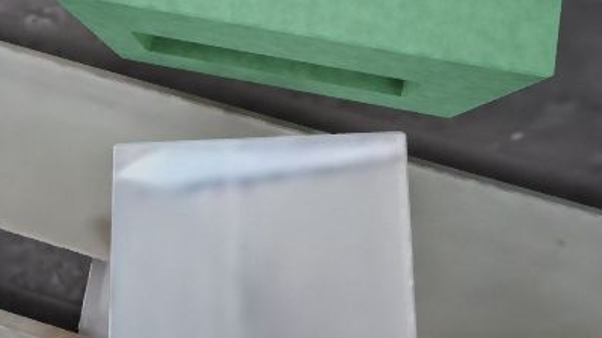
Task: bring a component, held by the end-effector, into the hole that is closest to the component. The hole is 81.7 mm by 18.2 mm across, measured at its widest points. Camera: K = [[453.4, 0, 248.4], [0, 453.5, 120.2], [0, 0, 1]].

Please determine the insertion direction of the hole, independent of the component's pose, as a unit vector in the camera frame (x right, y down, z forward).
[0.20, -0.97, 0.14]

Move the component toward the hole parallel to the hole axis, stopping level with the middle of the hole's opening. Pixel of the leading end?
(273, 63)

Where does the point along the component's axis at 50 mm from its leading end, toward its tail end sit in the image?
(263, 324)

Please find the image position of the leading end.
(259, 137)

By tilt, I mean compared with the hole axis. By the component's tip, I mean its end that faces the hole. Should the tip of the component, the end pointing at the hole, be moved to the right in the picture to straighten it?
Yes

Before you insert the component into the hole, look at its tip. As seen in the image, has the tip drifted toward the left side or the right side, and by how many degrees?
The left side, 12.5 degrees

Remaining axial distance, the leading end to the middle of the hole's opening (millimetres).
22 mm

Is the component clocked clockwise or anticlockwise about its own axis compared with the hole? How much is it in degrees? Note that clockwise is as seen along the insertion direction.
Anticlockwise, 0.2°

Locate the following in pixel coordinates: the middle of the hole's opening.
(272, 65)

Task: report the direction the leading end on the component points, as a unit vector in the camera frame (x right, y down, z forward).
[-0.02, -0.99, 0.14]

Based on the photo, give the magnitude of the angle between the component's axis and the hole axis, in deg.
12.5°
